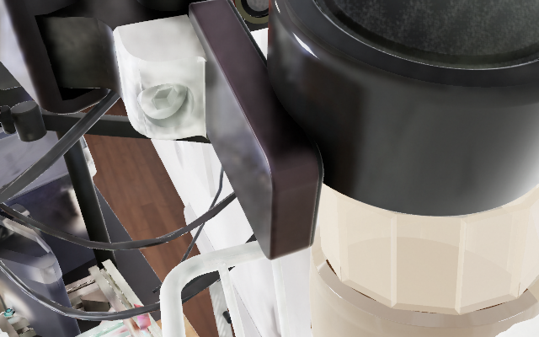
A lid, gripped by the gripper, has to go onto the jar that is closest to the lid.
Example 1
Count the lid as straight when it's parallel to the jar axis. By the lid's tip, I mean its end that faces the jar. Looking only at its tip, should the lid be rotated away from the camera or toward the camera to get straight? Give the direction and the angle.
Toward the camera, 16°

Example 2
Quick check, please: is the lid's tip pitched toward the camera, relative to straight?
No

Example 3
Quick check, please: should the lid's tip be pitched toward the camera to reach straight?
Yes

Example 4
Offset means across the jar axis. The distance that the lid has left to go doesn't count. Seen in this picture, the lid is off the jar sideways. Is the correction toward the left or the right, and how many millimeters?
Toward the right, 3.4 mm

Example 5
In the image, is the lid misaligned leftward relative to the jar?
Yes

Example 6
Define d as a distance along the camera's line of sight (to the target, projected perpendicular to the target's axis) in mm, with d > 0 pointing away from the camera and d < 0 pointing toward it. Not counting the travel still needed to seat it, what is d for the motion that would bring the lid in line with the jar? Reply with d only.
2.9

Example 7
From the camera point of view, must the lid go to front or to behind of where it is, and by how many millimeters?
To behind, 2.9 mm

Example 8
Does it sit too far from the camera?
No.

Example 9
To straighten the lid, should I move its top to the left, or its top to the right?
Top to the left

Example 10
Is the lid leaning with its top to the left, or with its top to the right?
Top to the right
